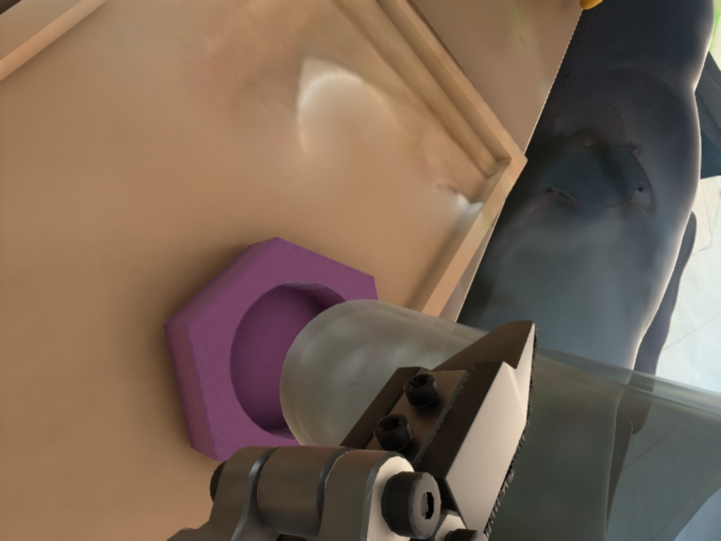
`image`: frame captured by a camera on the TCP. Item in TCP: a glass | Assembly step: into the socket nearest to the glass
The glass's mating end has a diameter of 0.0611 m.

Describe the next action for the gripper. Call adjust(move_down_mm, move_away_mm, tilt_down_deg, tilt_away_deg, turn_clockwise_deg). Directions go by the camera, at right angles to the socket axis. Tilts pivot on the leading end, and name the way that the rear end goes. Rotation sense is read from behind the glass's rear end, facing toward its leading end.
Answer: adjust(-5.9, -3.0, -13, 9, 0)
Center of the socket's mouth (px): (303, 358)
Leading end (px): (359, 380)
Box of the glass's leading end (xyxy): [279, 299, 430, 460]
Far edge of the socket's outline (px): (366, 366)
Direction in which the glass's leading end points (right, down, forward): [-0.40, -0.10, 0.91]
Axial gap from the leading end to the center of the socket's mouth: 37.2 mm
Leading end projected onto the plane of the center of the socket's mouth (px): (308, 373)
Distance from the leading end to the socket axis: 6.6 mm
